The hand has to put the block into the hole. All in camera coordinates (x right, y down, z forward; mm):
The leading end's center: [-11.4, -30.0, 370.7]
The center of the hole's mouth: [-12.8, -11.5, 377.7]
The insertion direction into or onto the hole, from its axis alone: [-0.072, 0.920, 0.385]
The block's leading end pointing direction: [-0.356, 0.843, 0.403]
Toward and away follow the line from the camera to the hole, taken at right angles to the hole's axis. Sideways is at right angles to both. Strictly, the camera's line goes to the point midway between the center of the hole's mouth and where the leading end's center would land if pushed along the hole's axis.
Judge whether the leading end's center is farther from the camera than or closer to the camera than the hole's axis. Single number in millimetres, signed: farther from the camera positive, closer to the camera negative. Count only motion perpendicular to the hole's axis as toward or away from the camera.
1

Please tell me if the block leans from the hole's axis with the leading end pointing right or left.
left

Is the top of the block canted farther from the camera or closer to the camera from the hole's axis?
closer
